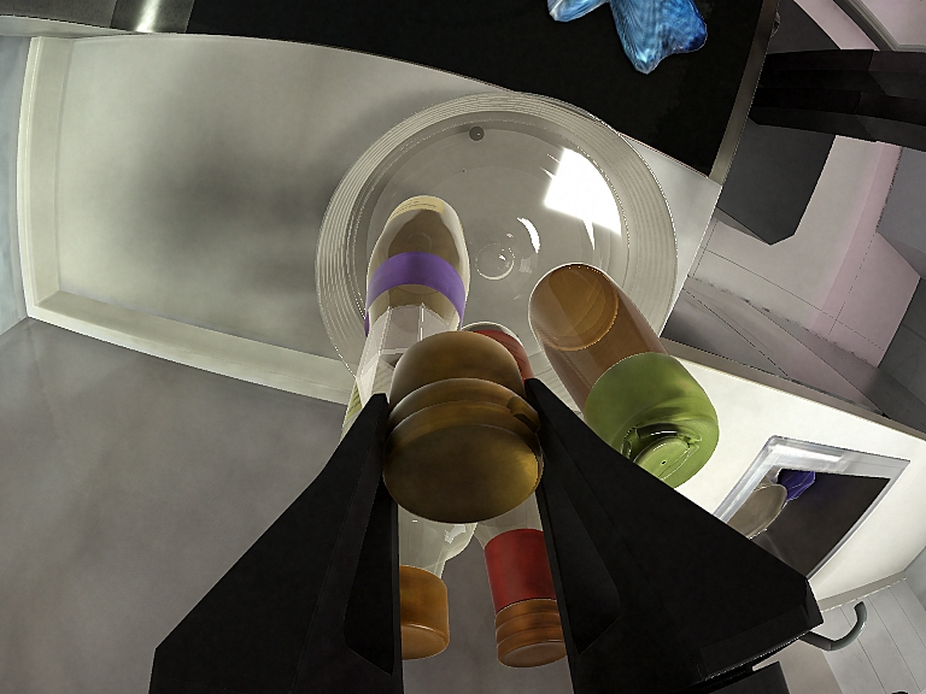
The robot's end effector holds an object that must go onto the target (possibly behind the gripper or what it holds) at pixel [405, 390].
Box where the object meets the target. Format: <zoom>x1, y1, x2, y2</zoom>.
<zoom>300, 240, 630, 570</zoom>
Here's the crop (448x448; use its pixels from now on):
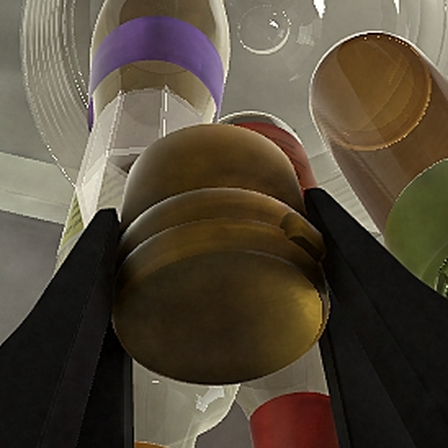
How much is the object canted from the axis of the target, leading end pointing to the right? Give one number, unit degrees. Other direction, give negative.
0
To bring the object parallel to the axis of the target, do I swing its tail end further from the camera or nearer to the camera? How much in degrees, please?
Nearer, 4°
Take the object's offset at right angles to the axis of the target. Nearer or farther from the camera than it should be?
nearer
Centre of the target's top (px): (143, 205)
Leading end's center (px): (211, 197)
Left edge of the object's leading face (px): (124, 195)
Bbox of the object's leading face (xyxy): [124, 121, 298, 260]
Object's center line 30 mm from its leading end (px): (220, 312)
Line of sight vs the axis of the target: 34°
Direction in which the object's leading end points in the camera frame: [-0.06, -0.53, 0.85]
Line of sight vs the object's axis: 37°
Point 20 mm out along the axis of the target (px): (137, 268)
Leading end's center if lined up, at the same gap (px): (142, 215)
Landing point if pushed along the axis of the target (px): (210, 187)
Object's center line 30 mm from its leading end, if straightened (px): (220, 303)
